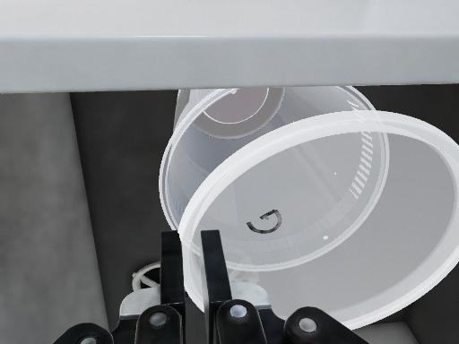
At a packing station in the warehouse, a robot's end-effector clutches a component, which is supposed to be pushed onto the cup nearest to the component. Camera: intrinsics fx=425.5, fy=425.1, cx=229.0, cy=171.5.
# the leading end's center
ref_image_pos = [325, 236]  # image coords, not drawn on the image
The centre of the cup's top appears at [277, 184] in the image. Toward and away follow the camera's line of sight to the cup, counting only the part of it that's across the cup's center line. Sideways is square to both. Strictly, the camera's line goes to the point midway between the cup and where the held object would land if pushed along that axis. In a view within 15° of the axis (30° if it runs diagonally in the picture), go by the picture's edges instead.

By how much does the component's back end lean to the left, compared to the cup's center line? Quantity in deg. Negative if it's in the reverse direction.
3
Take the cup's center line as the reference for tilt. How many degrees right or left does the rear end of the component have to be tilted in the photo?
3° right.
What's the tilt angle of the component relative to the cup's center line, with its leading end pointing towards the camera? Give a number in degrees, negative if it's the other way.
5
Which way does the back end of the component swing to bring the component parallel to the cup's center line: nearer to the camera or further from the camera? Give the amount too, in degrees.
nearer, 5°
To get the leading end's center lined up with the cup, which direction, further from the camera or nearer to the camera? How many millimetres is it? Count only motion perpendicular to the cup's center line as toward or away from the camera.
0 mm
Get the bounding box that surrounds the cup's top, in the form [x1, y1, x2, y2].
[158, 69, 389, 272]
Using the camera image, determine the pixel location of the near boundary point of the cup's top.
[225, 85]
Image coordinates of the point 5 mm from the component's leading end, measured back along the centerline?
[329, 245]
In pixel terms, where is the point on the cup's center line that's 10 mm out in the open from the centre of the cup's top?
[282, 196]
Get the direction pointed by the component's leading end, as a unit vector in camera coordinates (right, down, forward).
[-0.13, -0.59, 0.80]
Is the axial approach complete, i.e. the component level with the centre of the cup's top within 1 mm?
no
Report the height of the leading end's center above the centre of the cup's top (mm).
46 mm
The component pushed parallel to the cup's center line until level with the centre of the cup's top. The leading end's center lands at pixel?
[292, 176]
